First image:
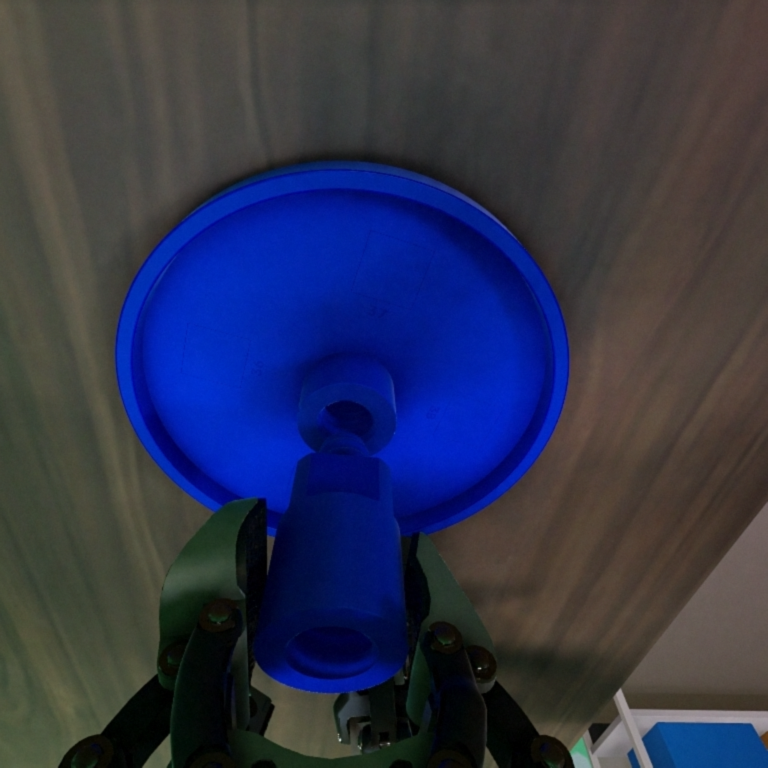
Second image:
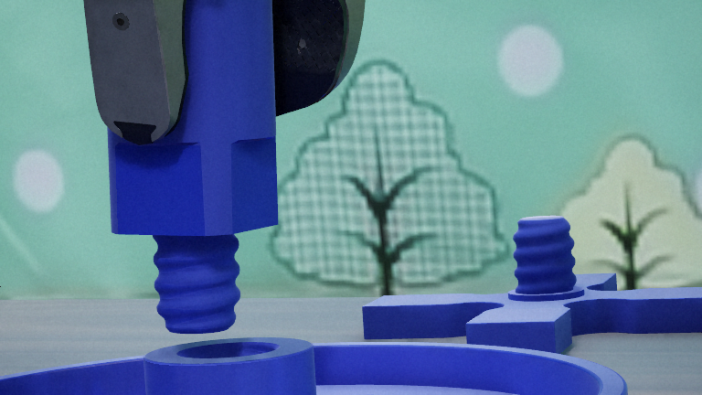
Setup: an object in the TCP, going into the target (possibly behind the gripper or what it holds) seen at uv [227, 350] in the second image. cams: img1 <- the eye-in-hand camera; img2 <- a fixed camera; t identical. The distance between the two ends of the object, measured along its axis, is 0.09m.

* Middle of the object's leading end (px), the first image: (344, 446)
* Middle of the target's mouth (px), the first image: (346, 424)
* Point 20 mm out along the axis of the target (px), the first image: (345, 456)
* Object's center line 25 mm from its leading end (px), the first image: (341, 486)
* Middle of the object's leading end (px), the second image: (200, 329)
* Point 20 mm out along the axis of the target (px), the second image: (222, 272)
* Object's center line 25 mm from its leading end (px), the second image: (196, 232)
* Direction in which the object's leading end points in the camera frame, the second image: [0.03, 1.00, 0.08]
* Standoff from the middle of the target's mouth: 5.2 mm
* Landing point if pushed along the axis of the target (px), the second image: (201, 349)
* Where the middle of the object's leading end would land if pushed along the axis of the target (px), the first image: (344, 438)

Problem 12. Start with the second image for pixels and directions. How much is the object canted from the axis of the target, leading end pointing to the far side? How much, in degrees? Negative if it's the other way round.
0

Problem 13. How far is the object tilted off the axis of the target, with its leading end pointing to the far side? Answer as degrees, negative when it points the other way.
0

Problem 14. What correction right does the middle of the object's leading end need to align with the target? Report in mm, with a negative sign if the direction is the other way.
6.6

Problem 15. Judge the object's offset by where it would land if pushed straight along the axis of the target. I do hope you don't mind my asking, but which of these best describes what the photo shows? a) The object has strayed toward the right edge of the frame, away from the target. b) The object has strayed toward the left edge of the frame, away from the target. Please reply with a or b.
b

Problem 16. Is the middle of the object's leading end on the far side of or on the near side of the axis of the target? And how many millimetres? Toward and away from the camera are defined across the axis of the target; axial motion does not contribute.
Far side, 3.8 mm

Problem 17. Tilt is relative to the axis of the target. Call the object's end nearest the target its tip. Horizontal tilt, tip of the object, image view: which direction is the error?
Left

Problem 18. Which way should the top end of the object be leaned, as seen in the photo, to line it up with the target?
Left
